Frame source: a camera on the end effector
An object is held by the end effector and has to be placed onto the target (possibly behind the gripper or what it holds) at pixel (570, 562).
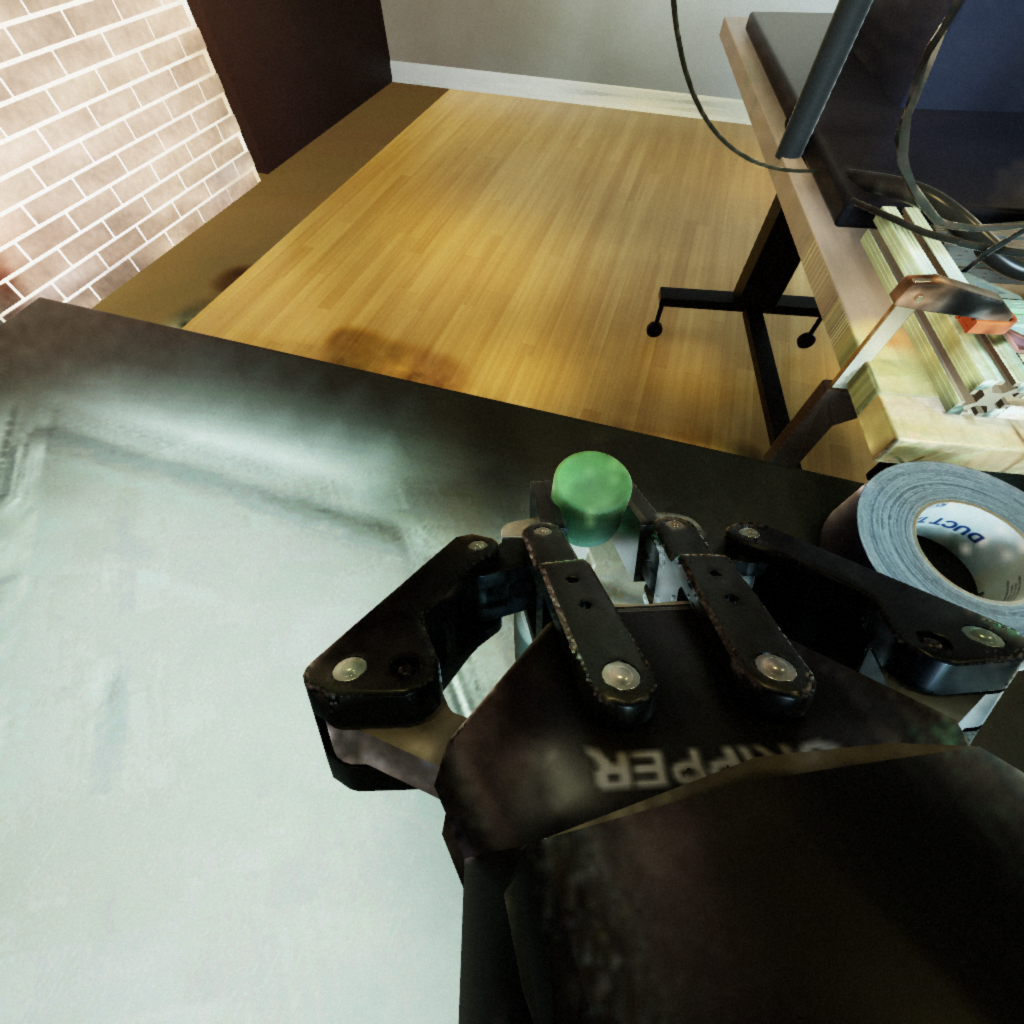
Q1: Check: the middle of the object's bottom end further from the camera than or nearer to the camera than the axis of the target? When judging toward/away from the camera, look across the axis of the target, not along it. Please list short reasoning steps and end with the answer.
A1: Bottom at (583, 516), target at (570, 562)
Gap along the axis ≈ 30.1 mm
Pushed straight on, it lands at (574, 553)
Its miss has a component of 9.5 px further from the camera
Scale that way ≈ 2.17 px/mm
Offset = 9.5 / 2.17 = 4.4 mm
Final answer: further
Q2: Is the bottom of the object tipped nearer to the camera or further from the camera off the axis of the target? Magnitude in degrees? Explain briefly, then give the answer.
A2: If it were straight, the object would be seen about 31° from end-on
It's seen about 32° from end-on
Its upper end leans 32 - 31 = 1° further from the camera, so its bottom points nearer to the camera
Final answer: nearer, 1°
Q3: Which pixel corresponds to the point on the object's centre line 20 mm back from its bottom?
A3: (592, 484)
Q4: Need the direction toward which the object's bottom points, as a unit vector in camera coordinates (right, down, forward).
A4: [0.00, 0.52, 0.85]
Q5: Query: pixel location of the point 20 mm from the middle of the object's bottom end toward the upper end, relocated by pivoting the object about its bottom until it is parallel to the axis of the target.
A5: (591, 485)
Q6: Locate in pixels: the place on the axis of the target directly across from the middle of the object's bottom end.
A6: (579, 526)
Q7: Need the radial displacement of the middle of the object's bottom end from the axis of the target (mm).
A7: 4.4 mm
